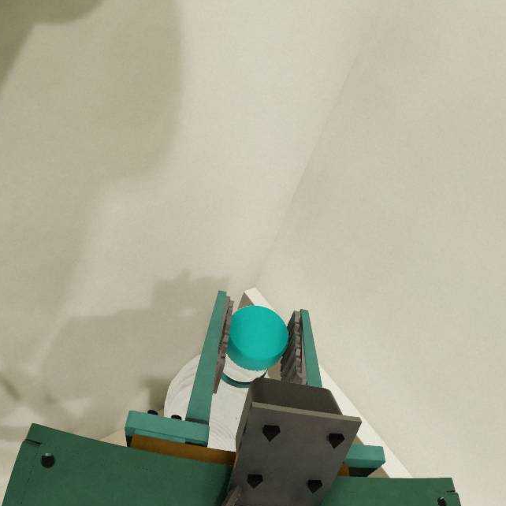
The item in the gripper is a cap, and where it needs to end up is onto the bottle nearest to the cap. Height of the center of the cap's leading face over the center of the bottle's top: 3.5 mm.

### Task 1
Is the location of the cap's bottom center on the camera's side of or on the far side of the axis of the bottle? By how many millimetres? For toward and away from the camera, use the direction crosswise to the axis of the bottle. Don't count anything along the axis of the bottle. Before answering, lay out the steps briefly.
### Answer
Bottom at (253, 342), bottle at (247, 348)
Gap along the axis ≈ 3.5 mm
Pushed straight on, it lands at (251, 346)
Its miss has a component of 3.9 px away from the camera
Scale that way ≈ 1.53 px/mm
Offset = 3.9 / 1.53 = 2.5 mm
=> far side, 2.5 mm
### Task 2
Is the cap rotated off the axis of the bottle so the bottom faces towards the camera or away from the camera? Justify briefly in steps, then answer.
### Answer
If it were straight, the cap would be seen about 39° from end-on
It's seen about 31° from end-on
Its upper end leans 39 - 31 = 8° towards the camera, so its bottom points away from the camera
=> away
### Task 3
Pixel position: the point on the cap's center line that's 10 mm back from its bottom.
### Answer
(258, 332)
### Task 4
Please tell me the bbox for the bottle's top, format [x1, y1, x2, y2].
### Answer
[220, 326, 272, 371]
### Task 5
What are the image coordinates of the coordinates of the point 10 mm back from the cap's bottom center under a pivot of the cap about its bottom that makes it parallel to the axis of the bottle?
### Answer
(258, 330)
